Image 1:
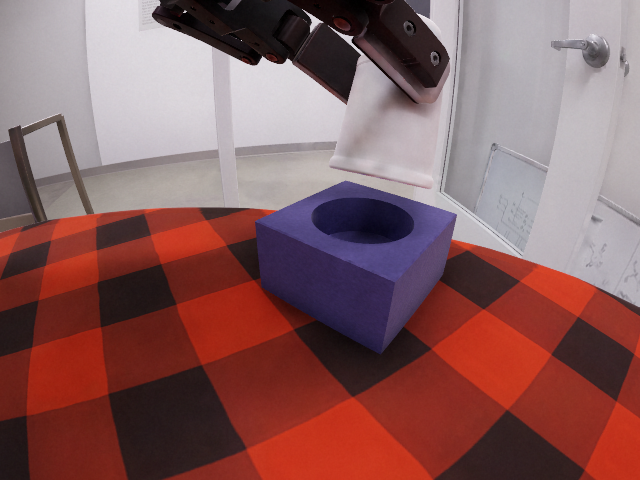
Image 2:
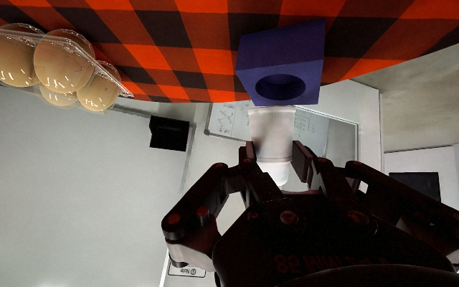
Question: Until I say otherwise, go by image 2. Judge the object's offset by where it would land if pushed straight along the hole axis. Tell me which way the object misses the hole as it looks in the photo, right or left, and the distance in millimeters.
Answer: Left, 5.5 millimeters

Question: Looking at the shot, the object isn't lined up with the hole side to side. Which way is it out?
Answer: Left

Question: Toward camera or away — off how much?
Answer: 2.5 mm away from the camera.

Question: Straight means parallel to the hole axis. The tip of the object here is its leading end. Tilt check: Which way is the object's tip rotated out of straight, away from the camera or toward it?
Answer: The tip is rotated 19° toward the camera.

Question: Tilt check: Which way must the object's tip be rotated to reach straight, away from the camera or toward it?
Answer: The tip must be rotated 19° away from the camera.

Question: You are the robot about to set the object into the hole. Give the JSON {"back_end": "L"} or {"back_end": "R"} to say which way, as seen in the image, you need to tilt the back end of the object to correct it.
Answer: {"back_end": "L"}

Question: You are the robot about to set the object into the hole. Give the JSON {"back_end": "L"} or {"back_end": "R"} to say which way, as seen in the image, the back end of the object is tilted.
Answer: {"back_end": "R"}
